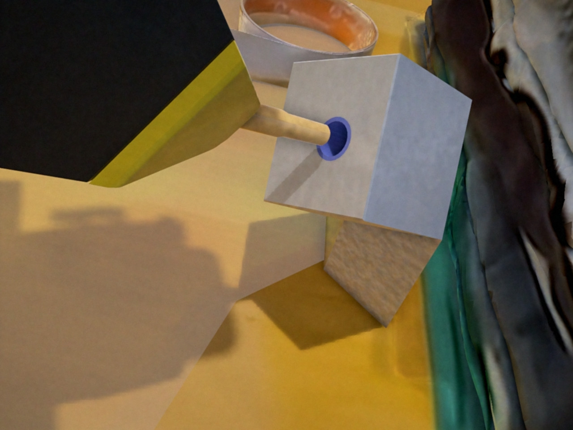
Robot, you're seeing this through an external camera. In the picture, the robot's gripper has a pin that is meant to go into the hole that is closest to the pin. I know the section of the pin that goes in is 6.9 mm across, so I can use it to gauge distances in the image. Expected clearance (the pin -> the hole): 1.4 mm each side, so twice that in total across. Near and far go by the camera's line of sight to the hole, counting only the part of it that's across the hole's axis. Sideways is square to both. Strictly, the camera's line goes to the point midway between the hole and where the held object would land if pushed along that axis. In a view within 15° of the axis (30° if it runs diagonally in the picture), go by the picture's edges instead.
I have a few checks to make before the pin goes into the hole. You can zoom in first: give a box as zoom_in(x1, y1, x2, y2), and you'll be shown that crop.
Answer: zoom_in(220, 60, 380, 220)
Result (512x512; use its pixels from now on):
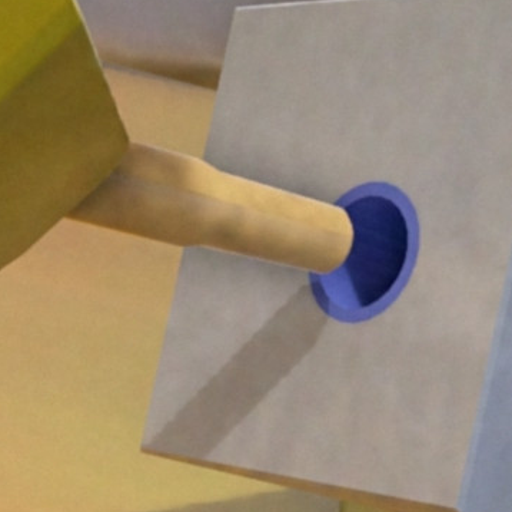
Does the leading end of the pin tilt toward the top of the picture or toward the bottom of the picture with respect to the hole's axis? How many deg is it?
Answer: up, 6°
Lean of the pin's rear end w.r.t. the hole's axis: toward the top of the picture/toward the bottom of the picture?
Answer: down
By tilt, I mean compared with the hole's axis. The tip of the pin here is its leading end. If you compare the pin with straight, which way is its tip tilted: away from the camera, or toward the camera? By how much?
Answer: Toward the camera, 12 degrees
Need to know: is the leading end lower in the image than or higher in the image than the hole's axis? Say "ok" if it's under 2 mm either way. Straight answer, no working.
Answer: ok
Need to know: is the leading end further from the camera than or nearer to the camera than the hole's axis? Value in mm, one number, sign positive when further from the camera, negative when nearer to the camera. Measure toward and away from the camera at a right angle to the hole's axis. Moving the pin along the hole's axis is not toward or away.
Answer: 0
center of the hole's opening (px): x=362, y=252
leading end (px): x=336, y=242
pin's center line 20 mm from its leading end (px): x=126, y=186
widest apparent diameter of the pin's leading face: 69 px
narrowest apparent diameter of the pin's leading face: 37 px
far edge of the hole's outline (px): x=324, y=237
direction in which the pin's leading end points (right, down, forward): [0.84, 0.14, 0.52]
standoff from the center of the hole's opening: 3 mm
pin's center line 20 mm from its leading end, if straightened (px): x=162, y=173
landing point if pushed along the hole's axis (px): x=362, y=252
